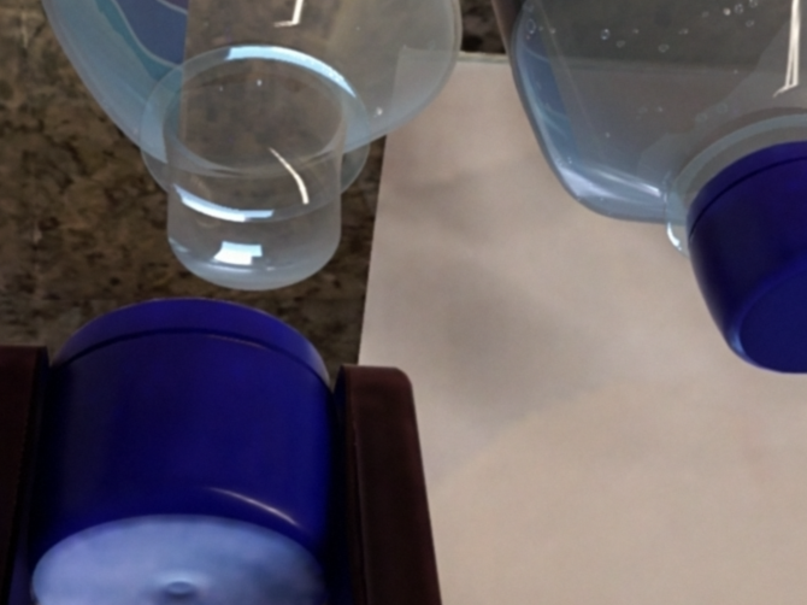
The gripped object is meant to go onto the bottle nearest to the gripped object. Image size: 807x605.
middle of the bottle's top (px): (254, 234)
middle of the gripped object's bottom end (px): (190, 383)
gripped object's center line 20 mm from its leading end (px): (180, 569)
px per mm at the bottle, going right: 7.6
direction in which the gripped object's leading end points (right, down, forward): [-0.03, -0.68, 0.73]
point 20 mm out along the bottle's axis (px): (253, 358)
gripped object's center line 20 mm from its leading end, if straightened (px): (179, 569)
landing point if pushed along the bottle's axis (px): (202, 176)
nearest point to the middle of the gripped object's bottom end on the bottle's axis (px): (252, 439)

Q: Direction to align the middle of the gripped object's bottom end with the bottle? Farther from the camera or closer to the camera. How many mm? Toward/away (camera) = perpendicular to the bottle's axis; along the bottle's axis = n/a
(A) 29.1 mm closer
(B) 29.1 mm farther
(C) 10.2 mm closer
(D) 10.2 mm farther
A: D

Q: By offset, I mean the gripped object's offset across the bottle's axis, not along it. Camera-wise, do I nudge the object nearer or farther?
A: farther
